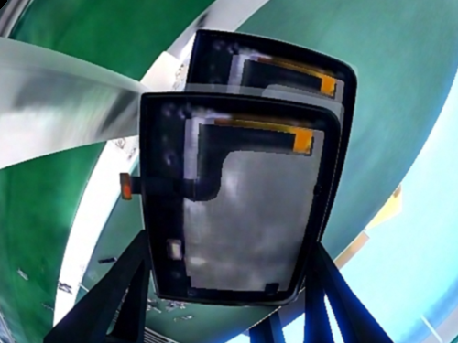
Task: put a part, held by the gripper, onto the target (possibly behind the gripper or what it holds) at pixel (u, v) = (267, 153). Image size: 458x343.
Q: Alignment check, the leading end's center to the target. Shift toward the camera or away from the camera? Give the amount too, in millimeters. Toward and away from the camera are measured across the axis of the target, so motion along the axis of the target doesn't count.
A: toward, 25.6 mm
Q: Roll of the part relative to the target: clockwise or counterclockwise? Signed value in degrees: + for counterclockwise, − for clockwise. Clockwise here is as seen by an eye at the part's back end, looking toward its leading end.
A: 4
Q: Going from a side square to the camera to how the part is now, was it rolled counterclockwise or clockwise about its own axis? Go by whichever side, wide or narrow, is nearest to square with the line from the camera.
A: clockwise
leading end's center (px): (233, 219)
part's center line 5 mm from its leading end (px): (233, 223)
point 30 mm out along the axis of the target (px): (282, 163)
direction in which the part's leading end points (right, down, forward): [-0.01, -0.33, 0.94]
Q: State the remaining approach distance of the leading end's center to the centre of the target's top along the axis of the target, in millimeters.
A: Unclear from nearly end-on: probably 0 to 9 mm. A side view would help.
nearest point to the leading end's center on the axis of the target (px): (268, 154)
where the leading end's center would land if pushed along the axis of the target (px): (233, 215)
